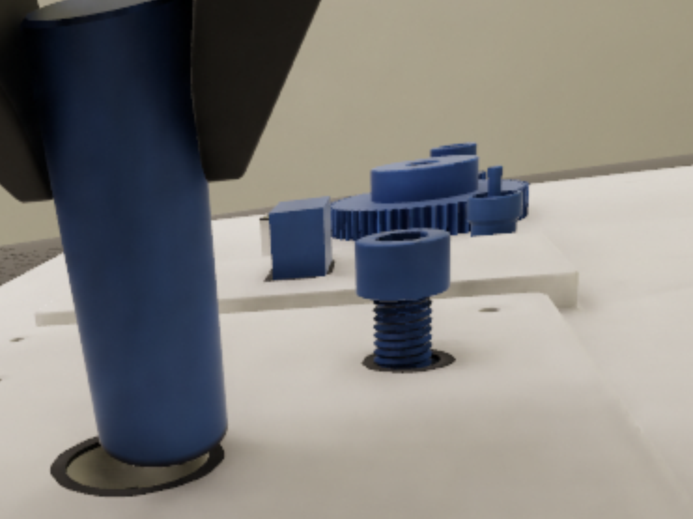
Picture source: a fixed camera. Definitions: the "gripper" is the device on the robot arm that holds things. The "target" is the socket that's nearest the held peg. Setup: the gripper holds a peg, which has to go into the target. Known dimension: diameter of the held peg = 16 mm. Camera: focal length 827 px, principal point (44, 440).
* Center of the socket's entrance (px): (136, 458)
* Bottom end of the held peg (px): (162, 431)
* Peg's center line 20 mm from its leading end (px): (142, 284)
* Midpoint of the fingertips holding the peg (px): (121, 173)
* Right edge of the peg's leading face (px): (227, 422)
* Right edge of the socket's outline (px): (209, 450)
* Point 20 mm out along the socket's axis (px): (116, 303)
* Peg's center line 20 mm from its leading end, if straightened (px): (144, 271)
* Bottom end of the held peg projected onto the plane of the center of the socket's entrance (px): (165, 456)
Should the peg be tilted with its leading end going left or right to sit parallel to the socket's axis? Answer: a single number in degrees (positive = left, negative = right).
1
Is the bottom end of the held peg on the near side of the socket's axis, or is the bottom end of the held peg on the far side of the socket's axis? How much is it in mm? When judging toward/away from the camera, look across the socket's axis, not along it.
0.3 mm to the near side
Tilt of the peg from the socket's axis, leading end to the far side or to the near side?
Far side
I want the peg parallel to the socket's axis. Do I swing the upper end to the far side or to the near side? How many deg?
14° to the far side
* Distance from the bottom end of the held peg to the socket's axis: 3.7 mm
